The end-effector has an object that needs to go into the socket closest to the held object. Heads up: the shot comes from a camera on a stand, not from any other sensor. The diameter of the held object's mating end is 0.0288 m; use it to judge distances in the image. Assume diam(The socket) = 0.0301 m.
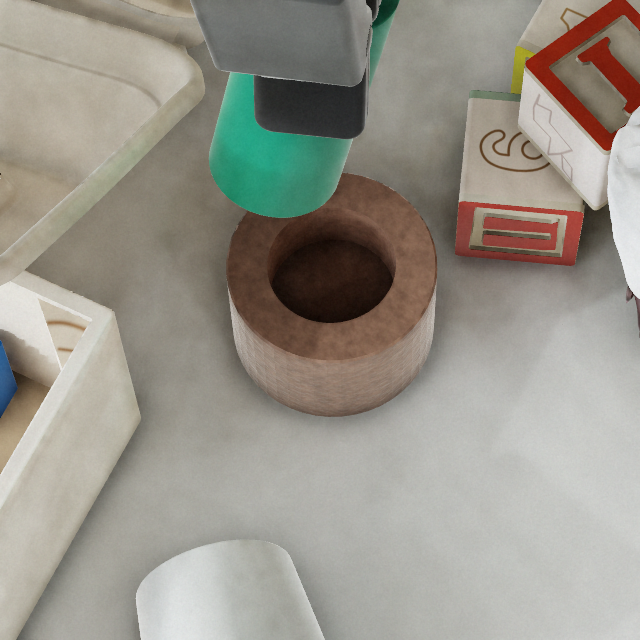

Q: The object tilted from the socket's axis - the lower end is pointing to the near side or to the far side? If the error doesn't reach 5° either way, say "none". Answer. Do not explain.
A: near side
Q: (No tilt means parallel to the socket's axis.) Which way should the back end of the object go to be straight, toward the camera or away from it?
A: Toward the camera, by 10°.
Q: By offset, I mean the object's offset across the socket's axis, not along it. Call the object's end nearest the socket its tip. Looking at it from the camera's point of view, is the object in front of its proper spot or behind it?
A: behind
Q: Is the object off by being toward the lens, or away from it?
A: Away from the lens, 1.5 mm.
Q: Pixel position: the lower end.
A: (274, 165)
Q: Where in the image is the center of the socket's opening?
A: (331, 264)
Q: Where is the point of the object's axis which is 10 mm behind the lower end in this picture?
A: (282, 137)
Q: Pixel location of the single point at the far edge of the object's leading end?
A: (269, 113)
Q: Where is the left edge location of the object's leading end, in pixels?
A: (208, 160)
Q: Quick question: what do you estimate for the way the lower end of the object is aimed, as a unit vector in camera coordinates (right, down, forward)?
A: [-0.19, 0.56, 0.81]
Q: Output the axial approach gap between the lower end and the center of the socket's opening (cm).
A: 4.88 cm
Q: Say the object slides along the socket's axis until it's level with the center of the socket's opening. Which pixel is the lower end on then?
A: (281, 261)
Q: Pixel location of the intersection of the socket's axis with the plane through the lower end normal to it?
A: (328, 169)
